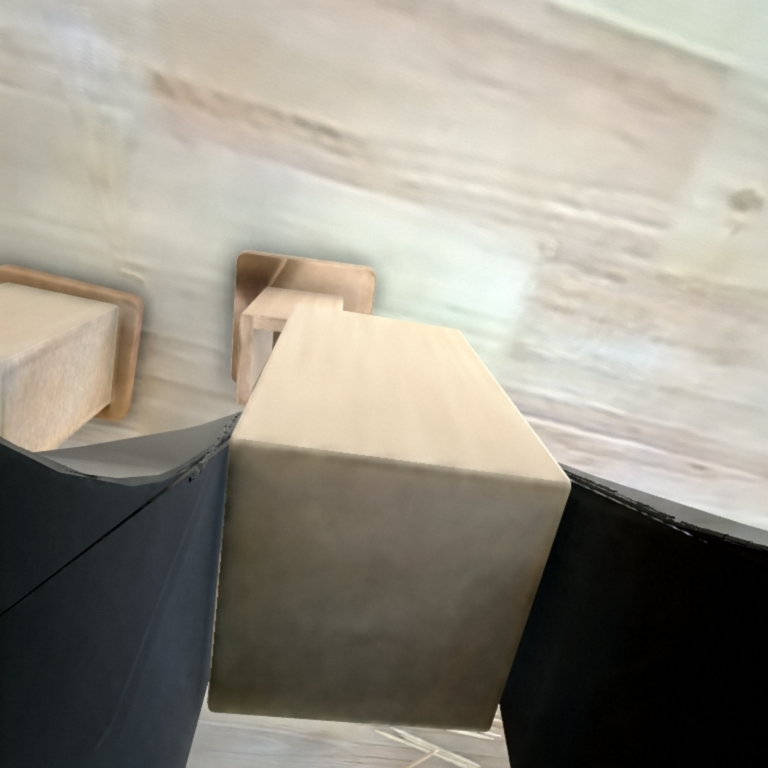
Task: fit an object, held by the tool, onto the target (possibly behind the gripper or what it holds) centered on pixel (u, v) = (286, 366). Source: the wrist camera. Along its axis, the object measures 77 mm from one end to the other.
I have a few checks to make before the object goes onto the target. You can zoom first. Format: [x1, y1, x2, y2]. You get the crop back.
[150, 250, 590, 690]
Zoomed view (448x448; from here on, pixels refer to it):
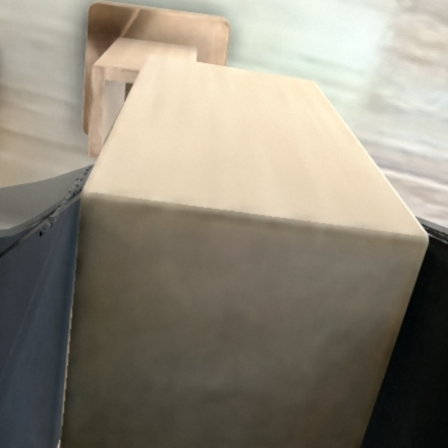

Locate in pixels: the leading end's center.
(219, 148)

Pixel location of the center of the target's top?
(139, 118)

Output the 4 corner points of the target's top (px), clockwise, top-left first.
(90, 63), (195, 76), (184, 169), (85, 158)

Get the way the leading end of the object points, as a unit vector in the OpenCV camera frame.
[-0.05, -0.34, 0.94]

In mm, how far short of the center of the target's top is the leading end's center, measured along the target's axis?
33.6 mm

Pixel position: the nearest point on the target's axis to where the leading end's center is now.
(123, 157)

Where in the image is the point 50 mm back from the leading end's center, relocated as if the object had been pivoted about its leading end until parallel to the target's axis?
(224, 249)

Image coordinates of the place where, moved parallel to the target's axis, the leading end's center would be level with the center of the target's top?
(217, 111)

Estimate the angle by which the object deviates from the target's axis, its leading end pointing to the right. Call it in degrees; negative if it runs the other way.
-0.4

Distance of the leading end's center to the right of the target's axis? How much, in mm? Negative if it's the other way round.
23.7

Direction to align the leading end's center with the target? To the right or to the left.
Left

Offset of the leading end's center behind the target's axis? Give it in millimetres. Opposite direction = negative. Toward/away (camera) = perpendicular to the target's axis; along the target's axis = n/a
-6.9

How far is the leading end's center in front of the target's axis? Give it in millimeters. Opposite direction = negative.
6.9
